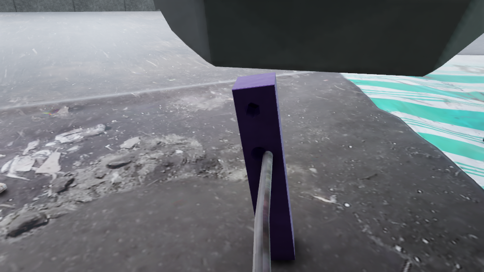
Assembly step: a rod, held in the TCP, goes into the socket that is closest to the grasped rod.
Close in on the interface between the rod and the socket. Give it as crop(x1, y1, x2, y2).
crop(200, 100, 300, 200)
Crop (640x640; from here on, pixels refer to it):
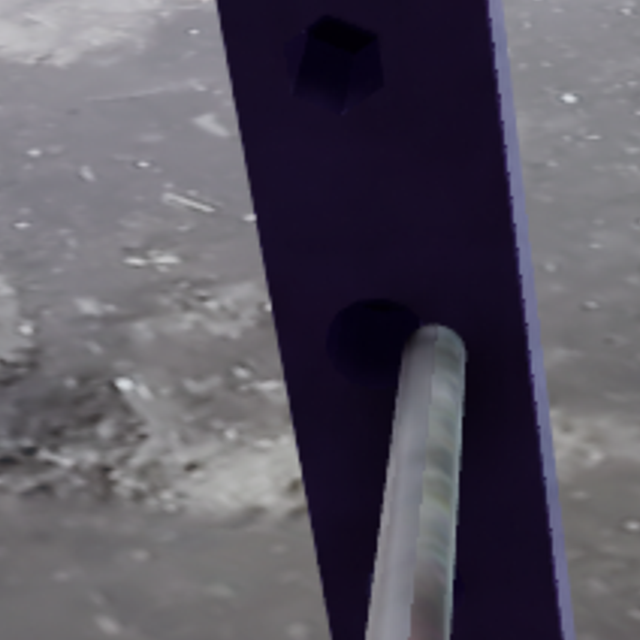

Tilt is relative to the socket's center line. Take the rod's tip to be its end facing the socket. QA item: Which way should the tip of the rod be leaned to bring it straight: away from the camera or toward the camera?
The tip should be leaned 4° toward the camera.

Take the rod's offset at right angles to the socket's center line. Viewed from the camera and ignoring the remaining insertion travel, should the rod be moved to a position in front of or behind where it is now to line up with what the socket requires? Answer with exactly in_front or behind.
behind

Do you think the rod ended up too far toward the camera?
Yes
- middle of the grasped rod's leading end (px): (434, 345)
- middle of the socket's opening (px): (377, 344)
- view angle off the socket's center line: 30°
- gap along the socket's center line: 0.4 mm
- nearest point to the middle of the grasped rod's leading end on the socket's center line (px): (377, 345)
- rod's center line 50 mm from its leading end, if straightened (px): (414, 601)
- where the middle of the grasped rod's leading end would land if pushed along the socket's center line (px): (434, 343)
